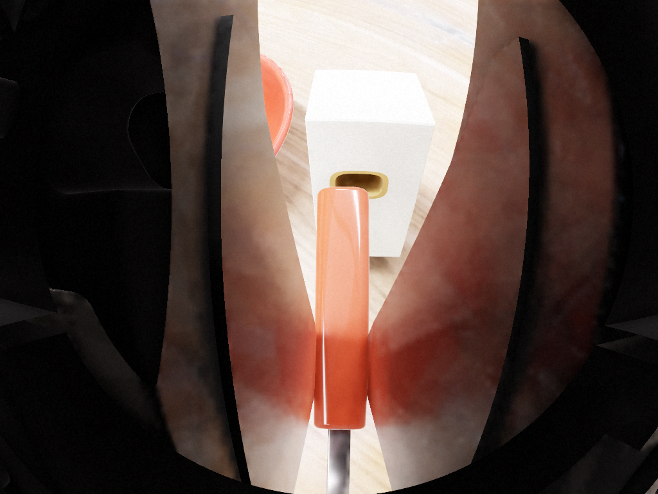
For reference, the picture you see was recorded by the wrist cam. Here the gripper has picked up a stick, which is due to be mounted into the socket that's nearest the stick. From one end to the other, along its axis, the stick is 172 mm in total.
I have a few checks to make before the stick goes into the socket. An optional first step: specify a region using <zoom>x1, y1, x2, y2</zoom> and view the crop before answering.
<zoom>140, 70, 470, 400</zoom>
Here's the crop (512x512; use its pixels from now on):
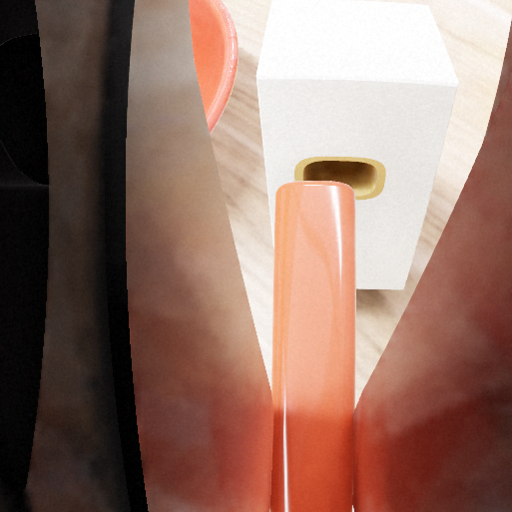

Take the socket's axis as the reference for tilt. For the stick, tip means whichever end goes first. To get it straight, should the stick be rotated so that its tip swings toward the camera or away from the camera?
Away from the camera

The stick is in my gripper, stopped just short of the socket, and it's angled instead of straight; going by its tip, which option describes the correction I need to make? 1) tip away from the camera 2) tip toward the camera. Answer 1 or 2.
1

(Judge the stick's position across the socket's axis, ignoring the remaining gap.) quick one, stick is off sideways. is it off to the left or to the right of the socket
to the left

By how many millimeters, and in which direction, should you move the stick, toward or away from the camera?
7 mm away from the camera

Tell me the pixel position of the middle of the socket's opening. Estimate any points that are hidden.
(340, 179)

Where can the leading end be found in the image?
(315, 190)

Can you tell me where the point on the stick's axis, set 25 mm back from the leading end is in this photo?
(314, 274)

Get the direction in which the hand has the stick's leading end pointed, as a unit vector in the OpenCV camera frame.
[0.03, -0.87, 0.49]

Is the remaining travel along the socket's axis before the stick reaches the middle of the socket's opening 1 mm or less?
no

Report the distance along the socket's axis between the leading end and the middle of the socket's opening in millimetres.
11 mm

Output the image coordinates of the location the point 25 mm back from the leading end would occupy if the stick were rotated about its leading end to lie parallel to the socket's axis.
(312, 270)

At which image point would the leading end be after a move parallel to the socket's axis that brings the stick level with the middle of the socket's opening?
(316, 161)
